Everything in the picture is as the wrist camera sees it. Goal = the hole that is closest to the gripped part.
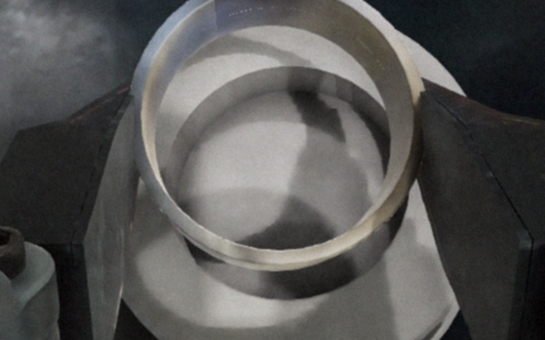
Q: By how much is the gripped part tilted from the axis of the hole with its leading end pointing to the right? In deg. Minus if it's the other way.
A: -5
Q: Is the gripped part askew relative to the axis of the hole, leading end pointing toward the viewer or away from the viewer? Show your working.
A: Leading end at (271,137)
10 mm back along its center line: (274,125)
If it were straight, that would be at (264,114)
The difference has a component of 13.0 px toward the viewer
At about 5.82 px/mm, that's 13.0 / 5.82 = 2.2 mm
Its top leans asin(2.2 / 10) = 13° that way, so its leading end points away from the viewer
Final answer: away
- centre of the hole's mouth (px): (284,176)
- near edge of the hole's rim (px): (322,294)
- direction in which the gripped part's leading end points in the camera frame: [0.04, 0.25, 0.97]
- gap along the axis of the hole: 18.3 mm
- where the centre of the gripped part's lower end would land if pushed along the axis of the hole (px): (283,173)
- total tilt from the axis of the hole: 14°
